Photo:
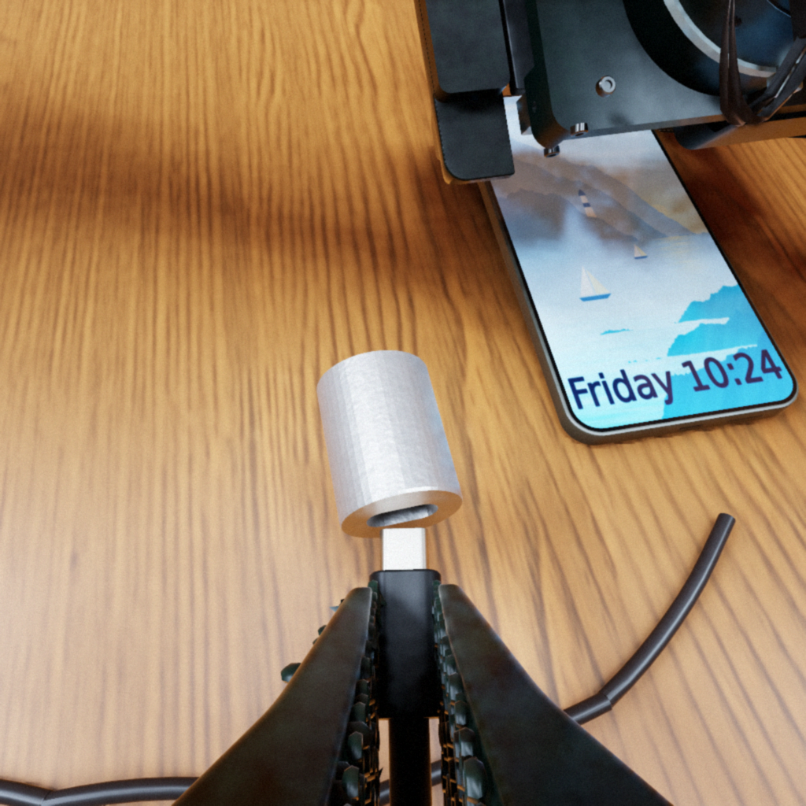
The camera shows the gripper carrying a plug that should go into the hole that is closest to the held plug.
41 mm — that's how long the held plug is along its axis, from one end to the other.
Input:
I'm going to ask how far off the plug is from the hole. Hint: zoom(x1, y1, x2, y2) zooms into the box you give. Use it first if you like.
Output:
zoom(240, 346, 700, 806)
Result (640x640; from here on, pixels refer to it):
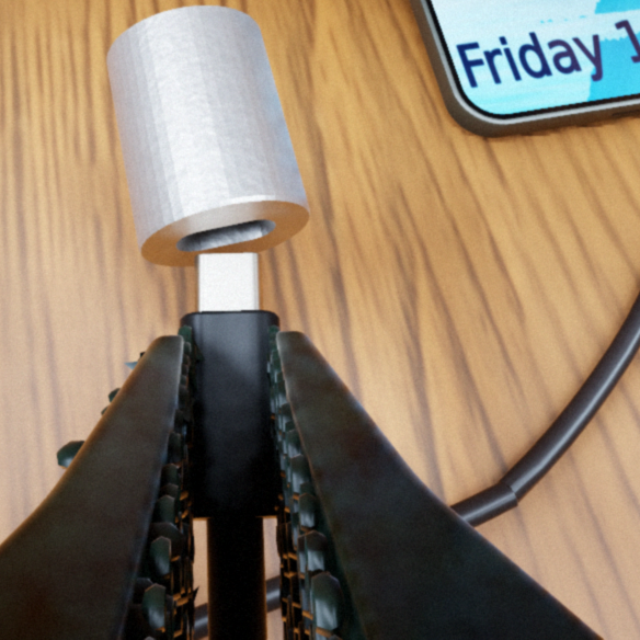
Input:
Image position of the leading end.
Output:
x=227, y=255
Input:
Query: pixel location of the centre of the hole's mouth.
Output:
x=226, y=235
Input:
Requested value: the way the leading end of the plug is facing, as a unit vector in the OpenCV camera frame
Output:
[-0.03, -0.87, 0.49]
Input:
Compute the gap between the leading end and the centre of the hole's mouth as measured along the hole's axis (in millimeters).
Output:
2.6
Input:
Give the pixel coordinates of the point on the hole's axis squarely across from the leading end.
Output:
x=230, y=255
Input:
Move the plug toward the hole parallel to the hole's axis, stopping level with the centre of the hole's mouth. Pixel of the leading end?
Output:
x=223, y=236
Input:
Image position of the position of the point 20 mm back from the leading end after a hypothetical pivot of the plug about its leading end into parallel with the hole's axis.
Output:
x=265, y=424
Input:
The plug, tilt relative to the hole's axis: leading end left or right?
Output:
Right
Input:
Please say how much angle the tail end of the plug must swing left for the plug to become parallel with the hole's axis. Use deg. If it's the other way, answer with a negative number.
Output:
-11
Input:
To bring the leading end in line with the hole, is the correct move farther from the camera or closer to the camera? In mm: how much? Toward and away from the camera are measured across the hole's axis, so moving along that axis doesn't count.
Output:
0.1 mm farther
